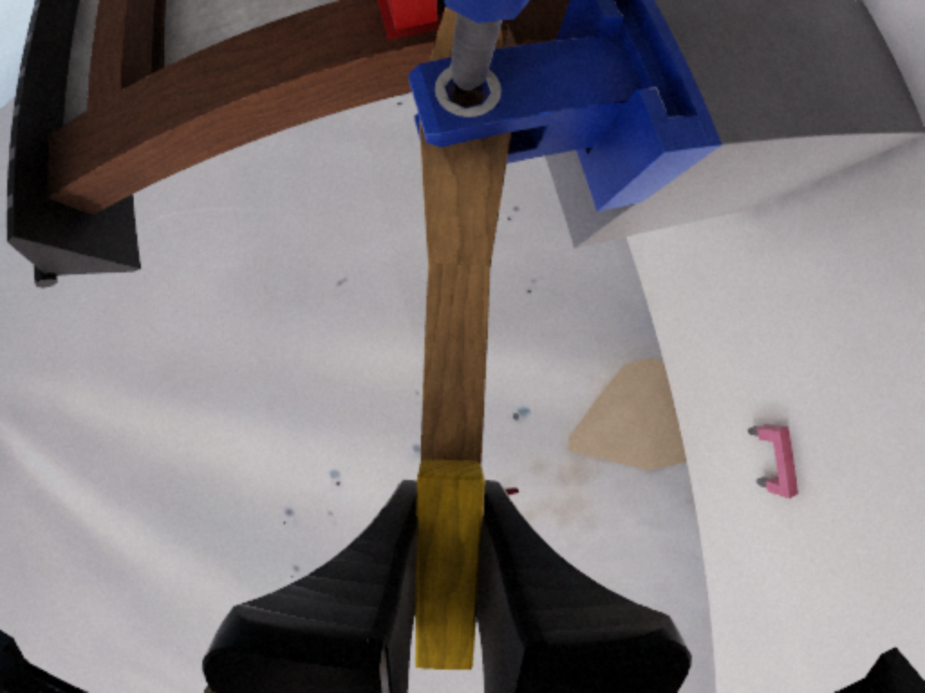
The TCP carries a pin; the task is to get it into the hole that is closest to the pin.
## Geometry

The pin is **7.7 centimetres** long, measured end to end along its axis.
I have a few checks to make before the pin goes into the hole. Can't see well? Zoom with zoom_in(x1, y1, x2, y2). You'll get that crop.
zoom_in(350, 0, 540, 190)
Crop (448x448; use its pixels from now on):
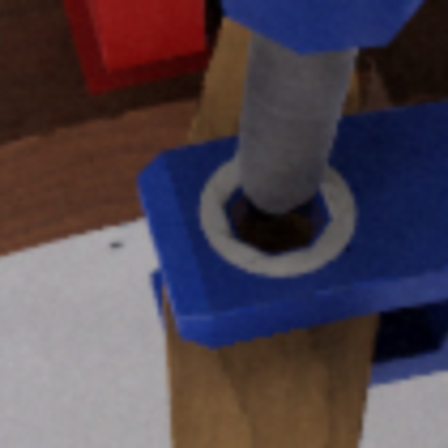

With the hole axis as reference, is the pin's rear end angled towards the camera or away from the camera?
towards

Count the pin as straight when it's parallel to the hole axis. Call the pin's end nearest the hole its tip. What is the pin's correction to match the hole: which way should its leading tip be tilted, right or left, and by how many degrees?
Right, 2 degrees

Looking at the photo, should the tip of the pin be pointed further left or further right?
It should be pointed further right.
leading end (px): [274, 195]
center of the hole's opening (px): [277, 210]
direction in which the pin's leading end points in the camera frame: [-0.08, -0.07, 0.99]
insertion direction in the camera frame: [-0.05, -0.01, 1.00]
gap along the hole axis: 2 mm
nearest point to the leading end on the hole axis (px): [278, 201]
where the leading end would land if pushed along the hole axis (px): [273, 204]
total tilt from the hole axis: 4°
